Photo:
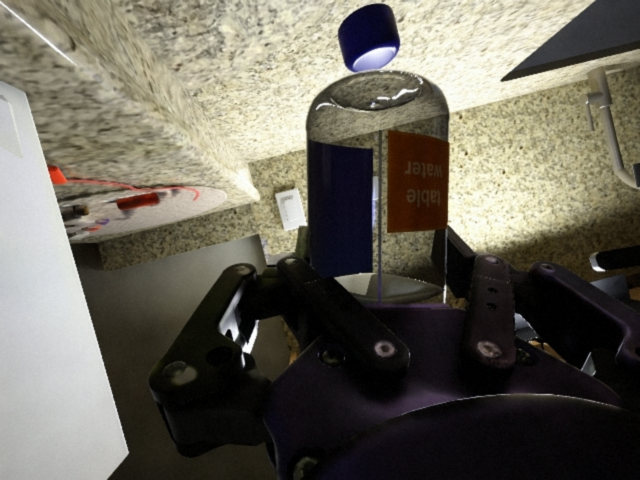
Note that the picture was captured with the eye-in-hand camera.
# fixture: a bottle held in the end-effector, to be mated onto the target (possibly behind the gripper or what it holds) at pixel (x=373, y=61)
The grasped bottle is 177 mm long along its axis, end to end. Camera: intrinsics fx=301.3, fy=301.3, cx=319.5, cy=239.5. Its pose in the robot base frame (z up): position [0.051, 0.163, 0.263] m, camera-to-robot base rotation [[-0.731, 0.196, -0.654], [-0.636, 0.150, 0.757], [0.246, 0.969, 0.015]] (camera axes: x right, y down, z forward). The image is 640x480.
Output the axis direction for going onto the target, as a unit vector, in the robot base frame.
[0.00, 0.00, -1.00]
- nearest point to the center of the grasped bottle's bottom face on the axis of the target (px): [383, 101]
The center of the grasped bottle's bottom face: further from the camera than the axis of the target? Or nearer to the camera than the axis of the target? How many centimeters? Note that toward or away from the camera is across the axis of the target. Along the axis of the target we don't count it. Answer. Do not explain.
1.57 cm nearer
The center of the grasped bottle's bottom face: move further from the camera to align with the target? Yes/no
yes
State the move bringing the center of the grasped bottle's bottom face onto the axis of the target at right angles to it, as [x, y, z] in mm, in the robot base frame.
[-14.9, 5.8, 0.0]
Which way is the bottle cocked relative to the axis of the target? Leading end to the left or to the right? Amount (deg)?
14° right
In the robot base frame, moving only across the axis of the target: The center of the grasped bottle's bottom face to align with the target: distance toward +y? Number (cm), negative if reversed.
0.58
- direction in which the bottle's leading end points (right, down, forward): [-0.01, -1.00, -0.10]
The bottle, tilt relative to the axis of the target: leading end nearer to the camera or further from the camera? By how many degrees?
1° nearer
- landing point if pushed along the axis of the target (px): [364, 48]
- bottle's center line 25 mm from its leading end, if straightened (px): [387, 141]
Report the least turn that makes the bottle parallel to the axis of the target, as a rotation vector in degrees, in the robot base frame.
[12, -7, 0]
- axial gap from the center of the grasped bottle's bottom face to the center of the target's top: 2.22 cm
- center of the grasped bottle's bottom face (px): [375, 92]
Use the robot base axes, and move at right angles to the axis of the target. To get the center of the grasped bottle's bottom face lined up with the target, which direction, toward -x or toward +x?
-x
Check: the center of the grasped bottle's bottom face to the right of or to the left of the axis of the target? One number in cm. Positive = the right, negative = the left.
-0.30
